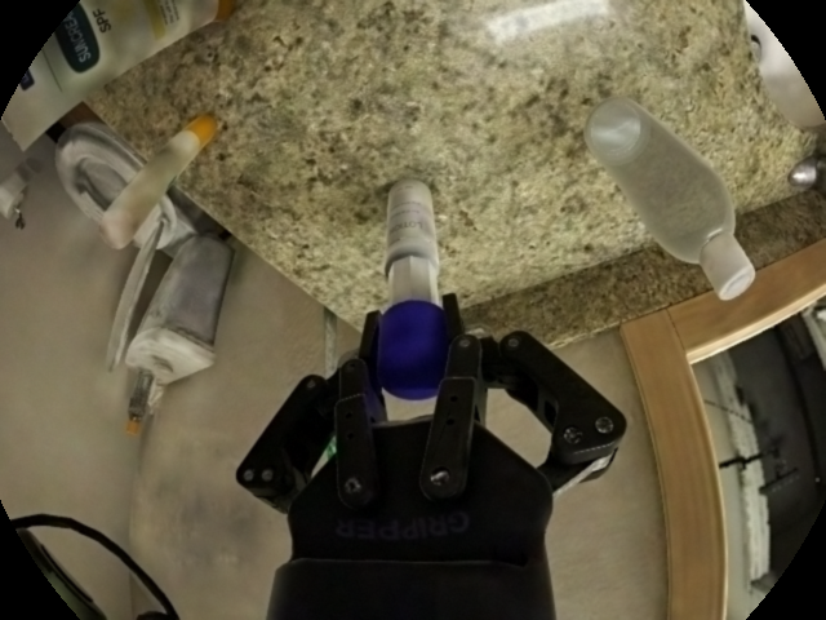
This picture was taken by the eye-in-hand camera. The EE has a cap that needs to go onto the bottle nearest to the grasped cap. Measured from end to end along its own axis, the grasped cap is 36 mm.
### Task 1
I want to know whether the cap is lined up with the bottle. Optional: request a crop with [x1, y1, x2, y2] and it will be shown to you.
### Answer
[340, 230, 530, 420]
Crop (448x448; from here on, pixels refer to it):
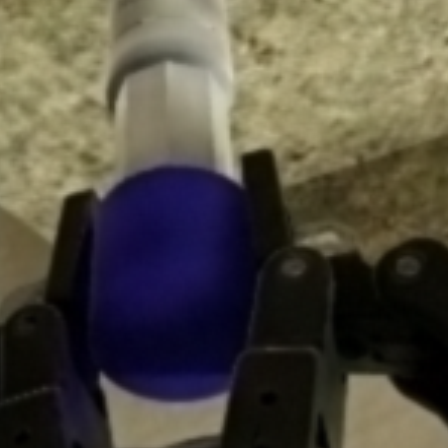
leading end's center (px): (176, 228)
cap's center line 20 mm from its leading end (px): (179, 300)
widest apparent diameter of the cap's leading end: 164 px
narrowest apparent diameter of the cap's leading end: 116 px
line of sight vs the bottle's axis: 57°
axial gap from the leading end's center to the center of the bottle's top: 17.5 mm
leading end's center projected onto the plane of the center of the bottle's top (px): (174, 163)
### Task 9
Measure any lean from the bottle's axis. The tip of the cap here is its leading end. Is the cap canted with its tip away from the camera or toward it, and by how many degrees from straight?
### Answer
Tip away from the camera, 13°
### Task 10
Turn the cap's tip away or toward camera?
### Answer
toward
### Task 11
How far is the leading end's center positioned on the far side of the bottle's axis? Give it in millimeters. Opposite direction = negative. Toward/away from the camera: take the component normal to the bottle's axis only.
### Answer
-15.0
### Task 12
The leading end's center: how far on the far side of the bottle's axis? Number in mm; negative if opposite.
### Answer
-15.0
